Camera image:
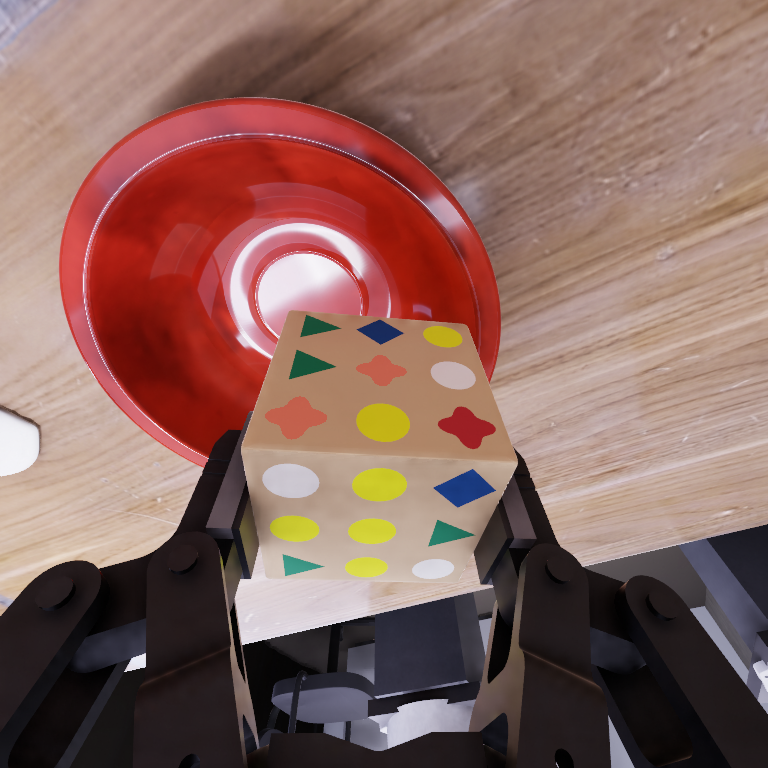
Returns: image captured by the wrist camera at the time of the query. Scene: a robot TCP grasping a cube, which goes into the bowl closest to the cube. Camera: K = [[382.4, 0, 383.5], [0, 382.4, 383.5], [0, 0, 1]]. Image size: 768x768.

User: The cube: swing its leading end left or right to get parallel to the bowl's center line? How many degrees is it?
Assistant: Right, 2°
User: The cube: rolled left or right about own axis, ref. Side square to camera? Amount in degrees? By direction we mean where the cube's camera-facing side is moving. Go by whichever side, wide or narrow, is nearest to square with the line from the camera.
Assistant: Right, 5°
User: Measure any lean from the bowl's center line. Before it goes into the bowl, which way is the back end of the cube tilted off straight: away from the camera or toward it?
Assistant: The back end is tilted 3° away from the camera.
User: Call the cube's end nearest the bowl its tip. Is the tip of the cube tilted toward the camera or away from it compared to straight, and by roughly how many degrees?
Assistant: Toward the camera, 3°
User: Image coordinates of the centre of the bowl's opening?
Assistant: (290, 358)
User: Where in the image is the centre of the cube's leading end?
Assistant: (372, 384)
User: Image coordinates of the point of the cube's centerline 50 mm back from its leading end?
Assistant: (372, 508)
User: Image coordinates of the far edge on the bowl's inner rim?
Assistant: (276, 479)
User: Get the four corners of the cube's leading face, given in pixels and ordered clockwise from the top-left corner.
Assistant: (288, 308), (467, 322), (434, 442), (295, 434)
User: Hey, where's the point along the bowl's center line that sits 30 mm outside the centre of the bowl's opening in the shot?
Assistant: (273, 405)
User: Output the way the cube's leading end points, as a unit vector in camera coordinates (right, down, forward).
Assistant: [-0.02, -0.63, 0.77]
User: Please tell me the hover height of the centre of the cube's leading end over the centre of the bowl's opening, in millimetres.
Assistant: 18 mm
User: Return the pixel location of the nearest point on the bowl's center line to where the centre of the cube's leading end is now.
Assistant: (281, 384)
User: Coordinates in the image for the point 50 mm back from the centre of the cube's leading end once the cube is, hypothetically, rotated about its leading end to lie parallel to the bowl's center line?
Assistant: (369, 500)
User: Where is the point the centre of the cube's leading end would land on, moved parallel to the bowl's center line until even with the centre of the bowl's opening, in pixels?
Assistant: (372, 358)
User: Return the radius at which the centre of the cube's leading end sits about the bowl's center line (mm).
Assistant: 32 mm
